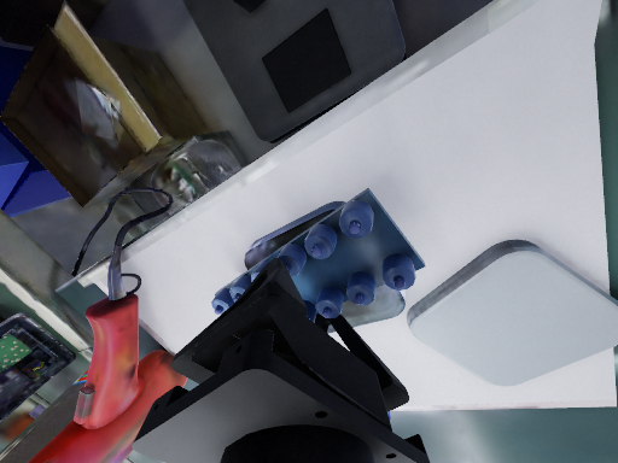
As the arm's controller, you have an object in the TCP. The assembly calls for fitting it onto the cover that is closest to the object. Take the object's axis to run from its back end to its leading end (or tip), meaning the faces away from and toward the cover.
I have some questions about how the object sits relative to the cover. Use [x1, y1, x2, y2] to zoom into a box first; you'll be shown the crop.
[140, 70, 460, 390]
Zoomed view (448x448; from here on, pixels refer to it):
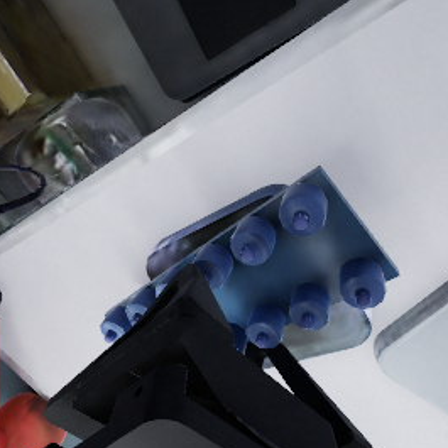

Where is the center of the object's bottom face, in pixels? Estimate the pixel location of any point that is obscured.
[227, 292]

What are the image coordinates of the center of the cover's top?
[253, 300]

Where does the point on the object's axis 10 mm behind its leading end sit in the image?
[222, 304]

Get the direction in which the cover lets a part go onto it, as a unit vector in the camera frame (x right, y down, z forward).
[0.22, -0.46, 0.86]

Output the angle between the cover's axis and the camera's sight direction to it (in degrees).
41 degrees

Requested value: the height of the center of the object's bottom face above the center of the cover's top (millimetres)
16.4 mm

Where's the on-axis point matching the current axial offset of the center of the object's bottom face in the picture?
[248, 318]

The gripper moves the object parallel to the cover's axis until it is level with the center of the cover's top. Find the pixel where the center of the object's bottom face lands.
[233, 275]

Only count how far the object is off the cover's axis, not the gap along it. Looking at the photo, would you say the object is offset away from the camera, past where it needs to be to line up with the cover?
No

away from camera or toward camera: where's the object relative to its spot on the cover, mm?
toward camera, 13.7 mm

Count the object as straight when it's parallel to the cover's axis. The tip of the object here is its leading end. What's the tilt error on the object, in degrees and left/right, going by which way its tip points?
2° right

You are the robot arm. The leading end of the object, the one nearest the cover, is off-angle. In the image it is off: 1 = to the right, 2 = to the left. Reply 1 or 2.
1

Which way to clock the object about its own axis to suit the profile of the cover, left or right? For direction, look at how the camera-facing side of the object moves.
Right

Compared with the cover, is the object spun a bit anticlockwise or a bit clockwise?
anticlockwise

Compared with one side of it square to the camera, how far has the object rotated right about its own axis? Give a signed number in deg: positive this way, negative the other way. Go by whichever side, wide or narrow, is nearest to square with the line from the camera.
29
